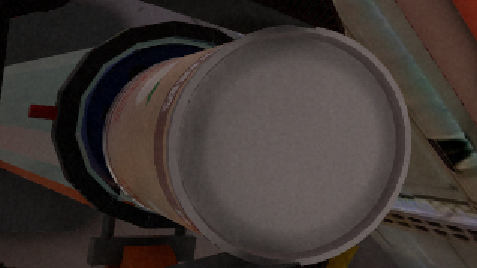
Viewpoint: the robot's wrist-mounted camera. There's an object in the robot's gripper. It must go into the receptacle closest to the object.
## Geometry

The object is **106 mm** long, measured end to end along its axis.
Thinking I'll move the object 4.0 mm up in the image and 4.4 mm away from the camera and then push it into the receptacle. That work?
No. That move goes the wrong way. Tilt the object's back end 5.8° away from the camera, pivoting on its leading end. Shift the object 4.0 mm up in the image and 4.4 mm toward the camera. Then slide it straight in.
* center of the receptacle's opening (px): (182, 124)
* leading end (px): (199, 136)
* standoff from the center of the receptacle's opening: 6.6 mm
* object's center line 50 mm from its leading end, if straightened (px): (255, 142)
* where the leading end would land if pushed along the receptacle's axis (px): (193, 136)
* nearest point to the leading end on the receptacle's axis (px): (188, 125)
